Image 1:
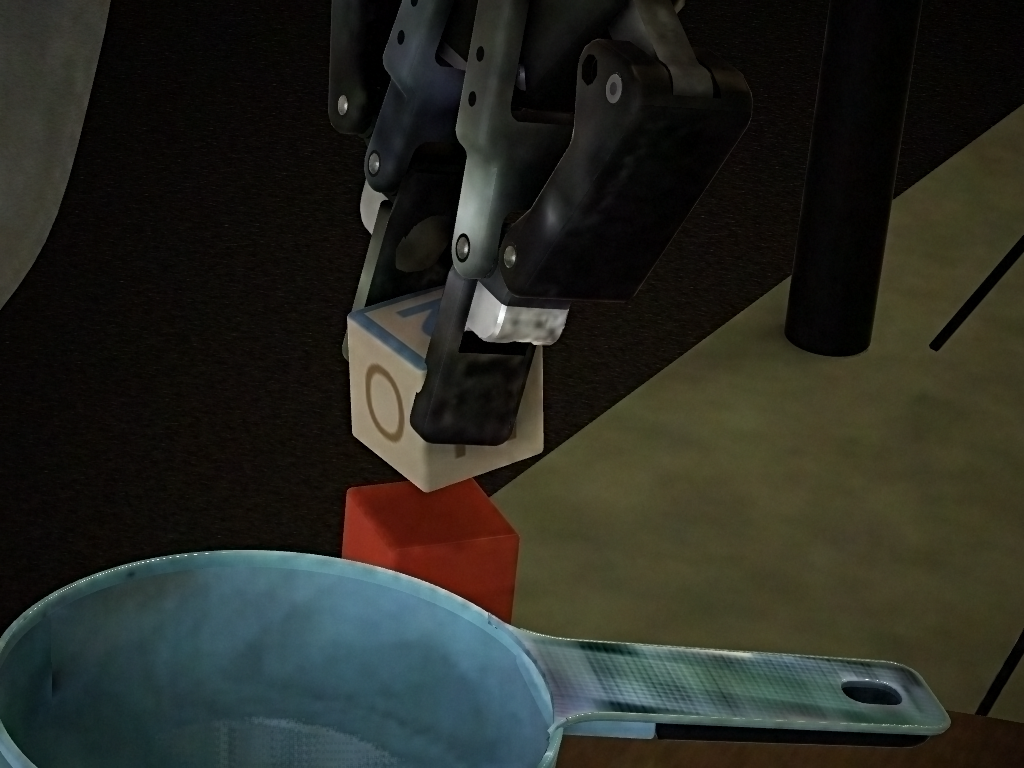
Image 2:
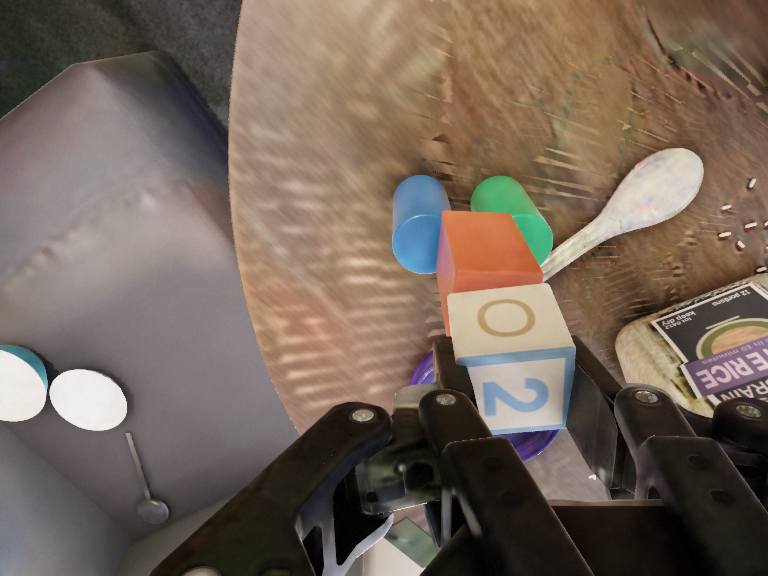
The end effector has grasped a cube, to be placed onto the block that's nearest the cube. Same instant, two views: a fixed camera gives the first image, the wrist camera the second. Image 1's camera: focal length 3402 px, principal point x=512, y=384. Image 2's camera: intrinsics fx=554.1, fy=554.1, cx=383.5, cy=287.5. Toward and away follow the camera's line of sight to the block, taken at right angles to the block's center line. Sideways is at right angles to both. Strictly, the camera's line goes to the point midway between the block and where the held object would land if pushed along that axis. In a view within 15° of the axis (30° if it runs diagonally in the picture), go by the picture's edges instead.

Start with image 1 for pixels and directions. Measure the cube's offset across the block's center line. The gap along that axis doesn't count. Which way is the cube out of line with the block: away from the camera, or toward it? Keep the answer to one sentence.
It is out of line away from the camera.

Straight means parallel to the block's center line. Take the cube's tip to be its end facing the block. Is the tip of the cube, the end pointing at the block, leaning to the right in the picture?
Yes

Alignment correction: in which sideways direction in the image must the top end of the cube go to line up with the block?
Right

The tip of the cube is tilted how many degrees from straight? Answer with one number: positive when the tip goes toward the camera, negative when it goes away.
-3°

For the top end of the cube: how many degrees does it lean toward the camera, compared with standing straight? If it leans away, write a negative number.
+3°

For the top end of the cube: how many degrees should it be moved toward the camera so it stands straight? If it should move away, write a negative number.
-3°

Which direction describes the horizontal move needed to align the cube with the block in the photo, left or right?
Left

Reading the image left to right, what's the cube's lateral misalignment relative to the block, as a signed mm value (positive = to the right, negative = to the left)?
+1.8 mm

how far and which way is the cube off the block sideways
1.8 mm right

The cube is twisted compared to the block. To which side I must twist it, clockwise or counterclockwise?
Clockwise

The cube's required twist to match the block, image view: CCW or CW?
CW

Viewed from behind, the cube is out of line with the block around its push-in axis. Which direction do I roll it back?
Clockwise
